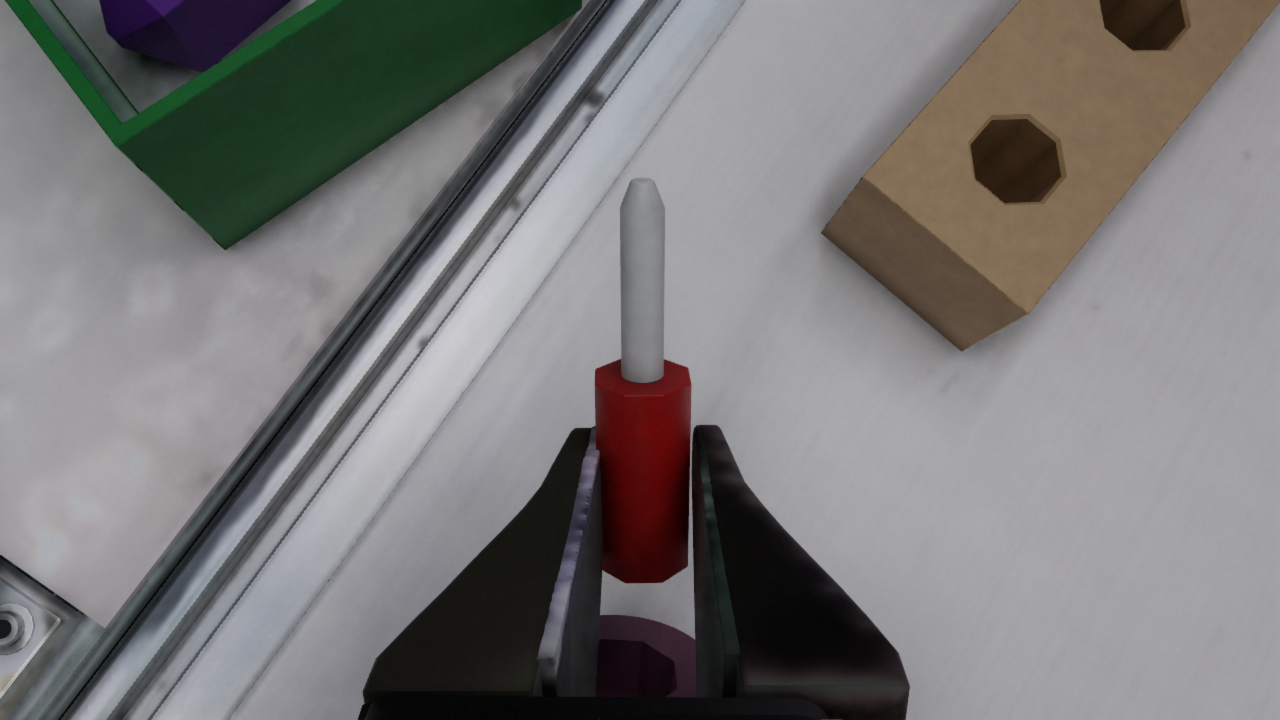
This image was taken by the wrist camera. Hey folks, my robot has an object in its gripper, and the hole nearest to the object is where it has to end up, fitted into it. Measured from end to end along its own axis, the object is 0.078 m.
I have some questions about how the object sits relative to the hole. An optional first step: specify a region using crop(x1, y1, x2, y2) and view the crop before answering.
crop(320, 130, 910, 720)
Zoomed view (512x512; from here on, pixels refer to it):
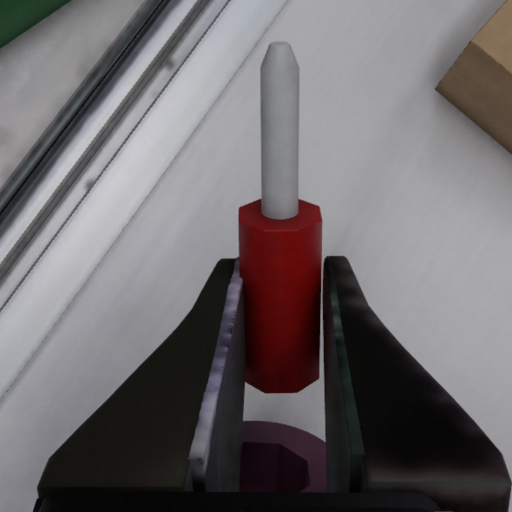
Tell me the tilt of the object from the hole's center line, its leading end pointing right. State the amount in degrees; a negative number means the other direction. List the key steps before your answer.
Leading end at (279, 371)
50 mm back along its center line: (279, 173)
If it were straight, that would be at (300, 169)
The difference has a component of 19.9 px left
At about 4.64 px/mm, that's 19.9 / 4.64 = 4.3 mm
Its tail end leans asin(4.3 / 50) = 5° that way, so its leading end points right
So: 5
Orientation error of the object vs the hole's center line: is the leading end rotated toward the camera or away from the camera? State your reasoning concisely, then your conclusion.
Leading end at (279, 371)
50 mm back along its center line: (279, 173)
If it were straight, that would be at (300, 169)
The difference has a component of 4.9 px toward the camera
At about 1.32 px/mm, that's 4.9 / 1.32 = 3.7 mm
Its tail end leans asin(3.7 / 50) = 4° that way, so its leading end points away from the camera
So: away
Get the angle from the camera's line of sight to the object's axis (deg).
56 degrees
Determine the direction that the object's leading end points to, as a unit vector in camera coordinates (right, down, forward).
[0.00, 0.92, 0.38]
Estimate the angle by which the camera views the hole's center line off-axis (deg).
54 degrees
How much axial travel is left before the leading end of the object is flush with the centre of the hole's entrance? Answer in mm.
28.0 mm
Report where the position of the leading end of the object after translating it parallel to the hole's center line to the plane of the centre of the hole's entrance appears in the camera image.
(269, 471)
